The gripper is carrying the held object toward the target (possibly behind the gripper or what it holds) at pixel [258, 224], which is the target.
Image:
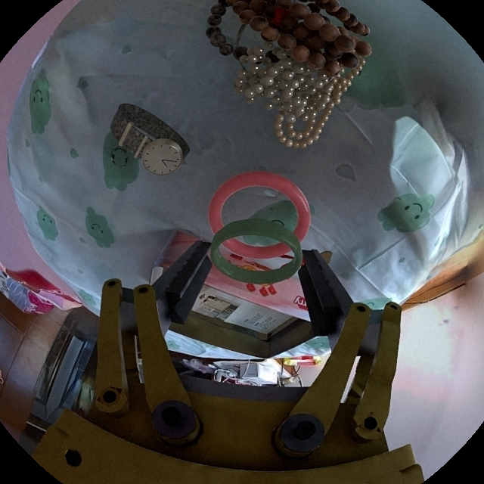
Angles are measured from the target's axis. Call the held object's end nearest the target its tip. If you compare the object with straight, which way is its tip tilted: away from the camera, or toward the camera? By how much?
Toward the camera, 9.9 degrees

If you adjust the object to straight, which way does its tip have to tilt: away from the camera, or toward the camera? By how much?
Away from the camera, 9.9 degrees

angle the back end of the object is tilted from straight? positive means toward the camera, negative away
-9.9°

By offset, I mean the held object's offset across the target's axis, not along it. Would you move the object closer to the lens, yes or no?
Yes

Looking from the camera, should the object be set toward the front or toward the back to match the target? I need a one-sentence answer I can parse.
It should be set toward the front.

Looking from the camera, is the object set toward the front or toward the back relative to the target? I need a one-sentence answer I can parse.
It is set toward the back.
